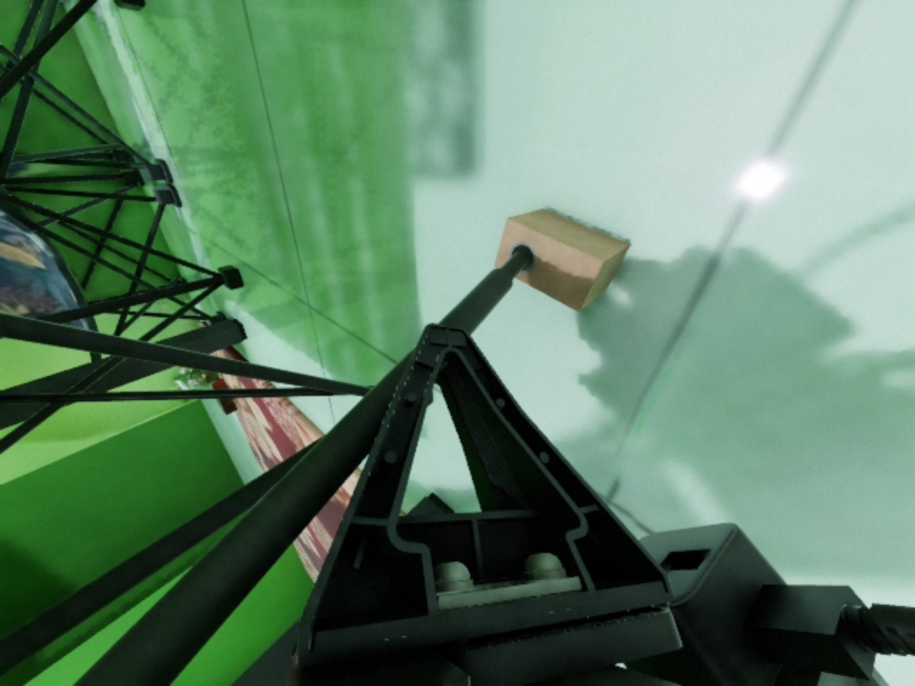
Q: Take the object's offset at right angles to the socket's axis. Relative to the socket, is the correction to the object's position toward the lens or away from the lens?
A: Away from the lens
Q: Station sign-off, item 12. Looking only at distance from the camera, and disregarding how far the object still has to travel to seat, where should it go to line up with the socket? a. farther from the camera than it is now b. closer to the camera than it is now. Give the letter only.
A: a
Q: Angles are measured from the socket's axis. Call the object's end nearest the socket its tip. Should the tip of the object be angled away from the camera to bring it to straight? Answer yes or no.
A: no
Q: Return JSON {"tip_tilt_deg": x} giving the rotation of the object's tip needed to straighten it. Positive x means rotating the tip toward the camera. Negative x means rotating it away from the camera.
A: {"tip_tilt_deg": 2.4}
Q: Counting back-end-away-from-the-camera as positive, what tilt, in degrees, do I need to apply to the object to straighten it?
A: 2.4 degrees
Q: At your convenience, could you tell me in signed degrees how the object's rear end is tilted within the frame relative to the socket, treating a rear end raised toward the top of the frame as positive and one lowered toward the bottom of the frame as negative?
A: -13.4°
